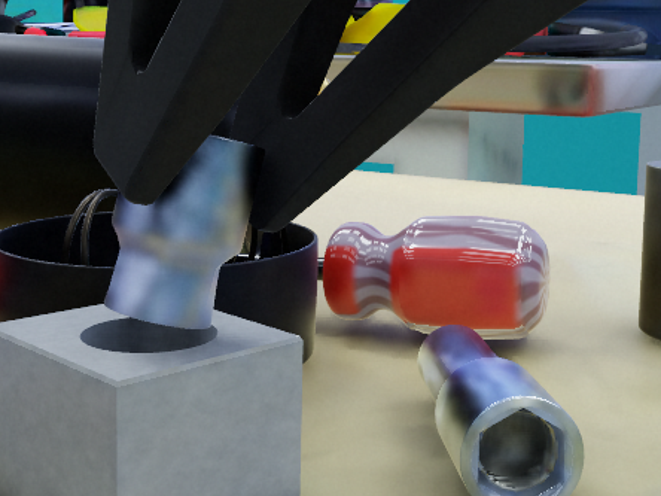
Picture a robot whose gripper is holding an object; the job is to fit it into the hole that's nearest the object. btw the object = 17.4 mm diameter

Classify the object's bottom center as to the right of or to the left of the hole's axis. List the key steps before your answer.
Bottom at (157, 315), hole at (149, 333)
Gap along the axis ≈ 2.9 mm
Pushed straight in, it lands at (157, 337)
Its miss has a component of 7.5 px to the right
Scale that way ≈ 7.66 px/mm
Offset = 7.5 / 7.66 = 1.0 mm
Final answer: Right

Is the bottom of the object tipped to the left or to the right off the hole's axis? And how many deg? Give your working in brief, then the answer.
Bottom at (157, 315)
20 mm back along its center line: (193, 168)
If it were straight, that would be at (157, 165)
The difference has a component of 36.0 px to the right
At about 7.73 px/mm, that's 36.0 / 7.73 = 4.7 mm
Its back end leans asin(4.7 / 20) = 14° that way, so its bottom points to the left
Final answer: 14 degrees left

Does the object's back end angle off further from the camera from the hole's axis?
Yes

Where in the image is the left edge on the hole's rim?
(79, 335)

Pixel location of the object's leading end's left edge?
(103, 304)

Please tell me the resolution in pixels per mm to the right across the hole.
7.6

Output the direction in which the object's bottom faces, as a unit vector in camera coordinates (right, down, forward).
[-0.23, 0.97, -0.04]
